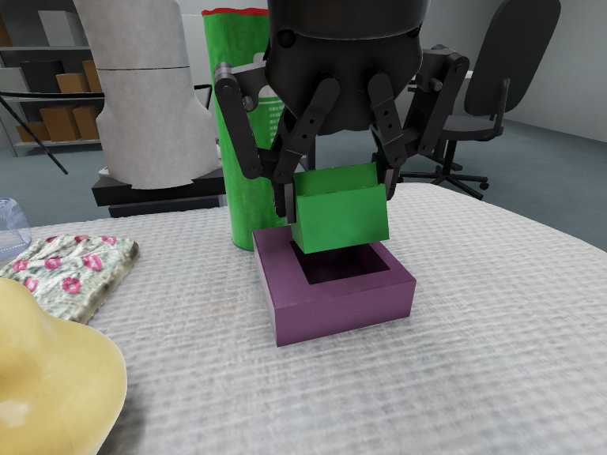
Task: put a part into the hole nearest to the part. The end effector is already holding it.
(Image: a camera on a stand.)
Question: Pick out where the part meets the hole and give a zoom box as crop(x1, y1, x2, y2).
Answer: crop(250, 140, 430, 320)
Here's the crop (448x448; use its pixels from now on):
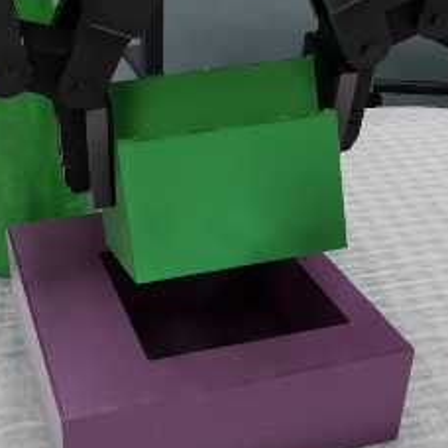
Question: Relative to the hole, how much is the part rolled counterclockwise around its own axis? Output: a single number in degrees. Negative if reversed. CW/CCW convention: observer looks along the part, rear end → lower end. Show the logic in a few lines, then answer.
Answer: Across its lower end, its midline runs from [119, 262] to [308, 230]
Matched to the hole, that would run from [120, 263] to [305, 229]
So it's rolled about 5° clockwise
Final answer: -5
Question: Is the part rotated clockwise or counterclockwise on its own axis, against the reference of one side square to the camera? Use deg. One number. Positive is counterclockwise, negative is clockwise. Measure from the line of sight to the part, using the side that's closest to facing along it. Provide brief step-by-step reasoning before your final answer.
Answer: Across its lower end, its midline runs from [119, 262] to [308, 230]
Square to the camera, that would run from [118, 256] to [314, 234]
So it's rolled about 14° counterclockwise
Final answer: 14
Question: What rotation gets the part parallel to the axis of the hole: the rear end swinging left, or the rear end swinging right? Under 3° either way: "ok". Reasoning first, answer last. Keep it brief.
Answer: Lower end at [215, 245]
50 mm back along its center line: [196, 82]
If it were straight, that would be at [222, 91]
The difference has a component of 27.3 px left
At about 3.49 px/mm, that's 27.3 / 3.49 = 7.8 mm
Its rear end leans asin(7.8 / 50) = 9° that way, so its lower end points right
Final answer: right
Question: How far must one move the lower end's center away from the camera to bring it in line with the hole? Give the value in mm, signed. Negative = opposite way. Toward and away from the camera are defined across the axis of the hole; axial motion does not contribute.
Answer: -0.1
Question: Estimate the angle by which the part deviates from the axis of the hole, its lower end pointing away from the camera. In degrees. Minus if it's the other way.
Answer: -18
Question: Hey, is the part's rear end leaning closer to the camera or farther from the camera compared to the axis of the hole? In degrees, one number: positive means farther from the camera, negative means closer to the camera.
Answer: 18
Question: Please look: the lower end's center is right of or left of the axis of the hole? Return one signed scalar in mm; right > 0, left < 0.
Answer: -0.6
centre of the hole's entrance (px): [215, 285]
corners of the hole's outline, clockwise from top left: [98, 252], [267, 226], [351, 322], [148, 361]
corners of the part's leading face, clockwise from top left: [106, 244], [276, 216], [348, 247], [135, 284]
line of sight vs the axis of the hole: 56°
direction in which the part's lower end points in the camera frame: [0.13, 0.98, 0.17]
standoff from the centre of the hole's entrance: 14.4 mm
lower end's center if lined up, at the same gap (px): [217, 246]
